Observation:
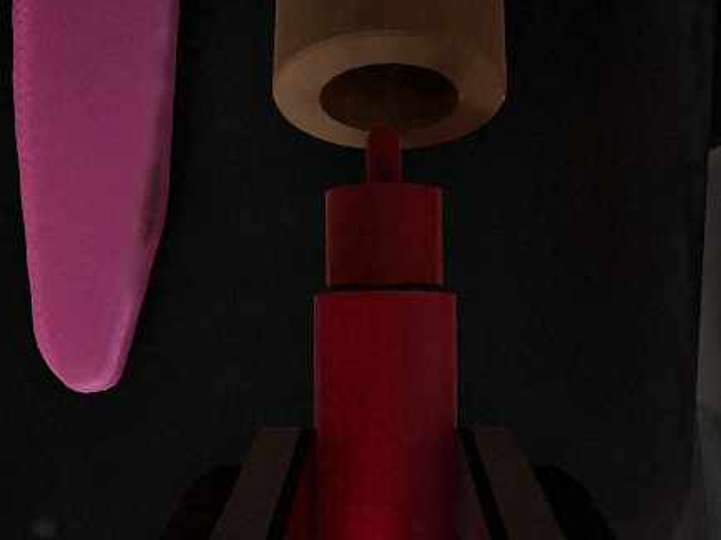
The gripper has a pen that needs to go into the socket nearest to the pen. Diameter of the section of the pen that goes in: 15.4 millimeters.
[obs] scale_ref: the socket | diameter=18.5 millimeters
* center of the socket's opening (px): (388, 101)
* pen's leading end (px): (383, 125)
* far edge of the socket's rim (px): (388, 132)
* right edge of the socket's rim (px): (460, 100)
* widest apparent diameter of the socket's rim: 140 px
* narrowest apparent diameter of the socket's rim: 69 px
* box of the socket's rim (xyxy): [319, 63, 459, 132]
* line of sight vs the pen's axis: 76°
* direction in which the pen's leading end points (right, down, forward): [-0.01, -1.00, 0.02]
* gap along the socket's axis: 2.8 mm
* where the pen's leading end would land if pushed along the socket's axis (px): (383, 106)
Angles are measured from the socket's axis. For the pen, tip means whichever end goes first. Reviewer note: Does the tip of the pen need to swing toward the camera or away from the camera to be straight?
The tip needs to swing 12° away from the camera.
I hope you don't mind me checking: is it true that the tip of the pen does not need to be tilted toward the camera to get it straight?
Yes
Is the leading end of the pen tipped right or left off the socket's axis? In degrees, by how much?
1° left
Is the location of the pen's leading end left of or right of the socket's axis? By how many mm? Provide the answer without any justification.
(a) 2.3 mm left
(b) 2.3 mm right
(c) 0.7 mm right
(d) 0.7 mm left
d
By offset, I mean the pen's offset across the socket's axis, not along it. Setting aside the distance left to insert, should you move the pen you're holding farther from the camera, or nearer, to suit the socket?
Nearer
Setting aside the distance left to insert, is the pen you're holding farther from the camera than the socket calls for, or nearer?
Farther
